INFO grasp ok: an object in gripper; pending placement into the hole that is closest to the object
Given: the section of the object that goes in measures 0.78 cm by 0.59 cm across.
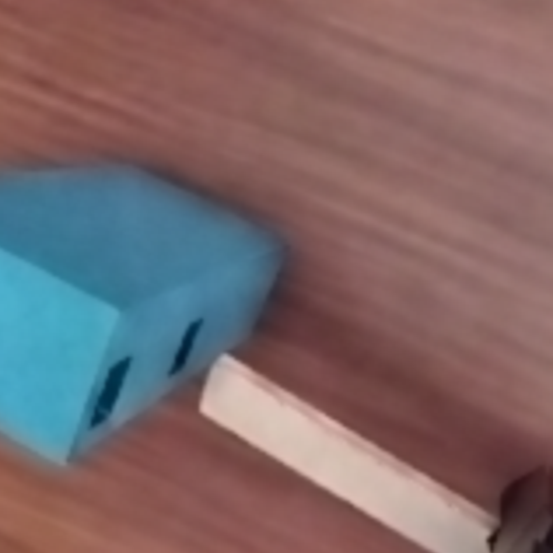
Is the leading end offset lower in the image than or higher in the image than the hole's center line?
Lower

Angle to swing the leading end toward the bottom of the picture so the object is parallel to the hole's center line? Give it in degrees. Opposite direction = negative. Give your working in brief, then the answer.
Leading end at (207, 378)
30 mm back along its center line: (392, 489)
If it were straight, that would be at (400, 475)
The difference has a component of 15.9 px toward the bottom of the picture
At about 7.24 px/mm, that's 15.9 / 7.24 = 2.2 mm
Its back end leans asin(2.2 / 30) = 4° that way, so its leading end points toward the top of the picture
Answer: 4

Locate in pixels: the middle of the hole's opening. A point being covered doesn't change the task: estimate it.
(185, 347)

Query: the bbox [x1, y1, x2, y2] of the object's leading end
[189, 352, 225, 405]

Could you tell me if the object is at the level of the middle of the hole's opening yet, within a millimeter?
No

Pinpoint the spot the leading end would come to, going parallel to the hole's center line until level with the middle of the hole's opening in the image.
(170, 359)

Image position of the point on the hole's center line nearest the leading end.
(221, 365)
